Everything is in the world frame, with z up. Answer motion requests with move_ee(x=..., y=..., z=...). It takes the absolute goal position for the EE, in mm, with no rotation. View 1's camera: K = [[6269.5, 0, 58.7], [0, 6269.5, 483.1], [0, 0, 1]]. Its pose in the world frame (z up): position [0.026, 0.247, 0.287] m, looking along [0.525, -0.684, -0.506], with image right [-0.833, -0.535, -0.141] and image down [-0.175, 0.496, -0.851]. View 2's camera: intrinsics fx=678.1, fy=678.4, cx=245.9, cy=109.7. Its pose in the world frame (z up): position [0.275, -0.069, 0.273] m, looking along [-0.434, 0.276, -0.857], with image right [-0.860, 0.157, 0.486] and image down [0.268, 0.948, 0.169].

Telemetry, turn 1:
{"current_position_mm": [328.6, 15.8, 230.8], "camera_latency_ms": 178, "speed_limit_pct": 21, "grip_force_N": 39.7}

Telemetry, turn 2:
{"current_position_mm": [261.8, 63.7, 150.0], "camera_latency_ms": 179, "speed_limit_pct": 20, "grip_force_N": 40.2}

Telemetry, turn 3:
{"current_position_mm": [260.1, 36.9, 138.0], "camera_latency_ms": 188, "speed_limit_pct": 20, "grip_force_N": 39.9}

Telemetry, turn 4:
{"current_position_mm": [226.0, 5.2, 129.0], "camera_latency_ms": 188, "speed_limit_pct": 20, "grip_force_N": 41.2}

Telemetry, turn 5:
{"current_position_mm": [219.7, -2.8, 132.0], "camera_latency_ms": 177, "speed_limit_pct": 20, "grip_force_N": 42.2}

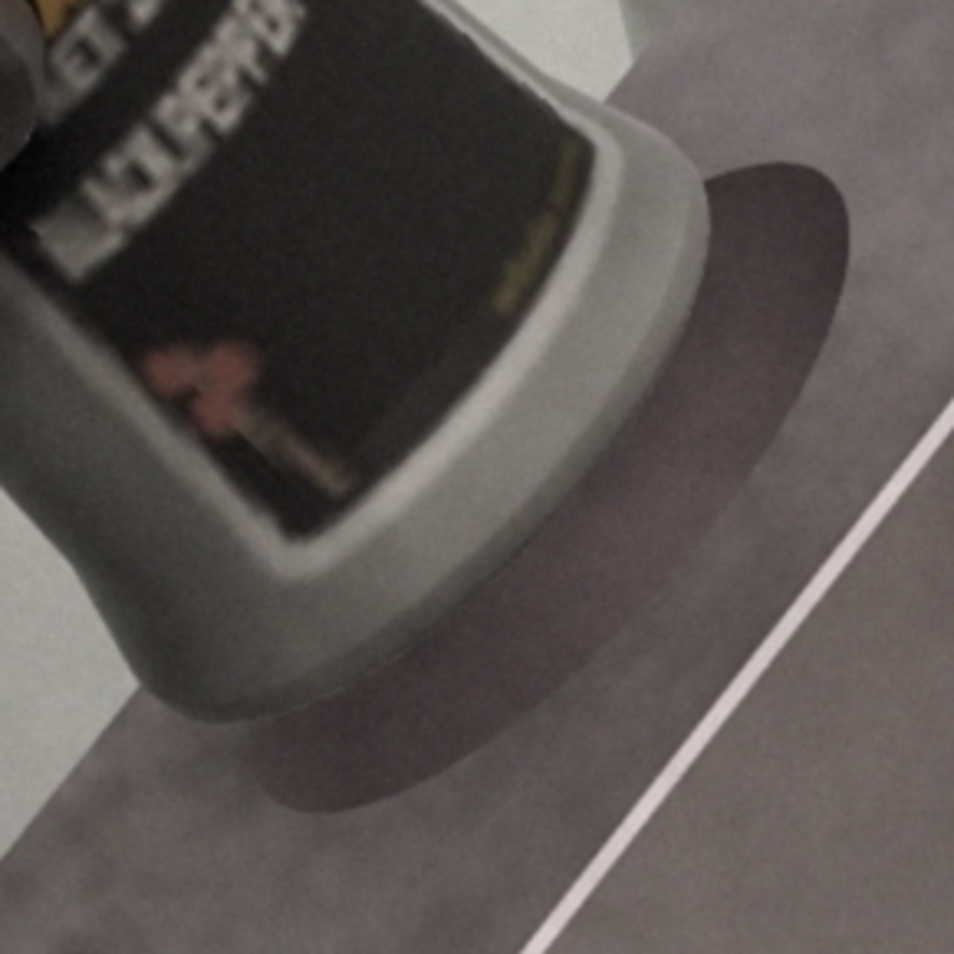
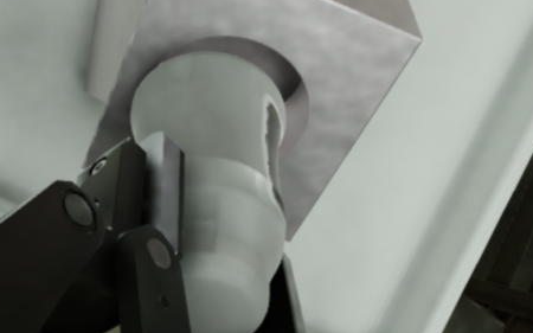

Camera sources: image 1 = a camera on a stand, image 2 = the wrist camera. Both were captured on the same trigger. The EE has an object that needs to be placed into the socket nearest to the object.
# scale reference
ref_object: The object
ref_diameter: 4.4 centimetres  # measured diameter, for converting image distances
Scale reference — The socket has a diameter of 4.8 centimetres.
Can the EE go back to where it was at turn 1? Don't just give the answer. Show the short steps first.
Now at [219.7, -2.8, 132.0]
Move by [108.9, 18.6, 98.8]
x: 219.7 + 108.9 = 328.6
y: -2.8 + 18.6 = 15.8
z: 132.0 + 98.8 = 230.8
So: move_ee(x=328.6, y=15.8, z=230.8)
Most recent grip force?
42.2 N
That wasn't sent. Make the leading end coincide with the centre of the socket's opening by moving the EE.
move_ee(x=212.5, y=-3.0, z=130.1)
